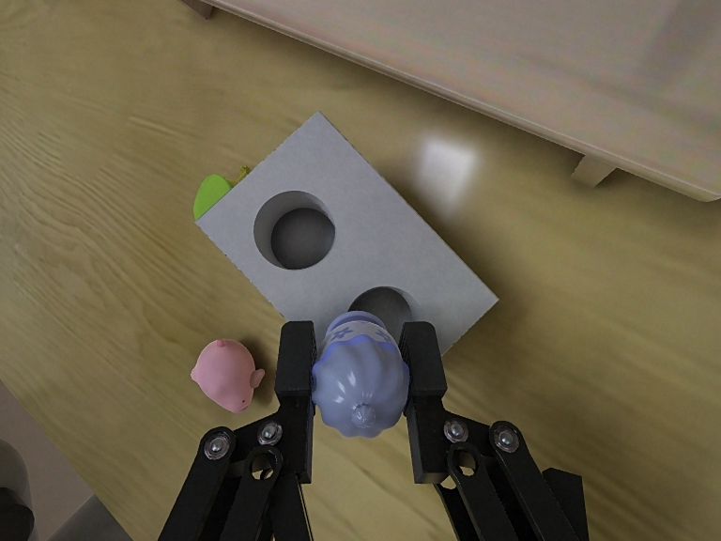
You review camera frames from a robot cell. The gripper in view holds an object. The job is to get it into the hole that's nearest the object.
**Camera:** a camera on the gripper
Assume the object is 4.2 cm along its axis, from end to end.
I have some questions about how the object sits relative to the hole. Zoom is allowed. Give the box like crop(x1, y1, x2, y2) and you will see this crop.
crop(230, 250, 450, 470)
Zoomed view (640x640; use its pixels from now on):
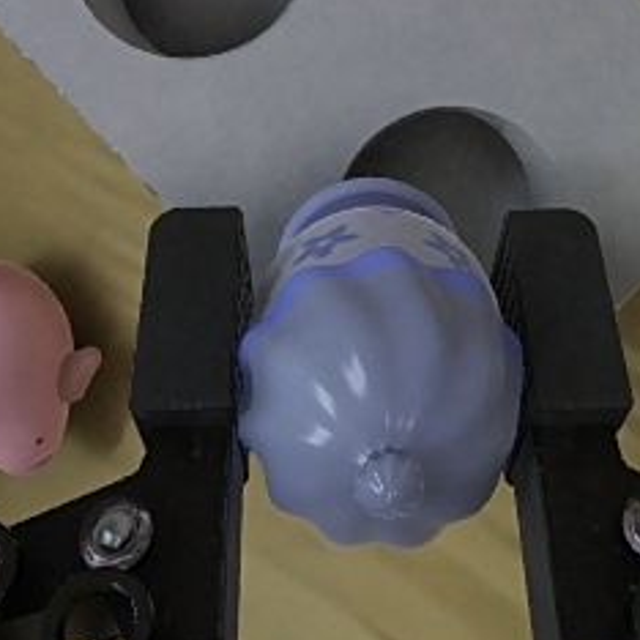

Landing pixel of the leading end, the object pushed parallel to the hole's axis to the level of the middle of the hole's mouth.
[369, 258]

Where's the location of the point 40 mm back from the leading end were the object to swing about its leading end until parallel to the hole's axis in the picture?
[381, 353]

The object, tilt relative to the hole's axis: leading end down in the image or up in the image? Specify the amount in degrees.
Up, 13°

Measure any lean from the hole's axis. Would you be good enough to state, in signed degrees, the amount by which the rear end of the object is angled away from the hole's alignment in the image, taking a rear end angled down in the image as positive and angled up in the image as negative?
+13°

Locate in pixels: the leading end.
[369, 265]

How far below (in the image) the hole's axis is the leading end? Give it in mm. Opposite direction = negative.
4

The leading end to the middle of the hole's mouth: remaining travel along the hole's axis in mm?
Can't tell exactly from nearly end-on: roughly 3 to 16 mm. A look from the side would settle it.

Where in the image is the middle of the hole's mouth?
[452, 224]

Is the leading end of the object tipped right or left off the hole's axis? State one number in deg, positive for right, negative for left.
-1

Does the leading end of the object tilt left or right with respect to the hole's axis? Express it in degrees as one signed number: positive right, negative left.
-1
